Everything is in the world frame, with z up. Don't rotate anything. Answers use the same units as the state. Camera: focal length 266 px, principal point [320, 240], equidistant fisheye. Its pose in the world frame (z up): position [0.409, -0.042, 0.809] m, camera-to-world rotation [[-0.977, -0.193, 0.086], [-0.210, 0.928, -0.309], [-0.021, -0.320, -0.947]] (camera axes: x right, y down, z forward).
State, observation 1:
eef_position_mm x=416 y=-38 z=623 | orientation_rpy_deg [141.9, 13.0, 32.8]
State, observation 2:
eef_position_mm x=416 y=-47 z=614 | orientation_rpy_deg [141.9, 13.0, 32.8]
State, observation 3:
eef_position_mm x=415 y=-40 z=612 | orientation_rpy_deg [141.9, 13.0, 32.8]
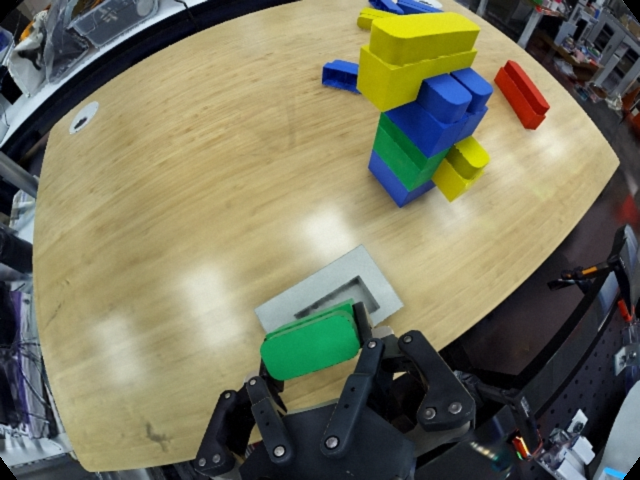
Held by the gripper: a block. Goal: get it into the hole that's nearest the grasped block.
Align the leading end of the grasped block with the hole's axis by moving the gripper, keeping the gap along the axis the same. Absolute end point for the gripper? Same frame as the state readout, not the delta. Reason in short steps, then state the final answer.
Now at x=415 y=-40 z=612
Move by x=-8 y=-17 z=0
x: 415 - 8 = 407
y: -40 - 17 = -57
z: 612 + 0 = 612
Answer: x=407 y=-57 z=612

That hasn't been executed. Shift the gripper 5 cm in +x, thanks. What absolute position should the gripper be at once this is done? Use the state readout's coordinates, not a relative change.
x=465 y=-40 z=612

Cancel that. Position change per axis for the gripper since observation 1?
x=-1 y=-2 z=-11
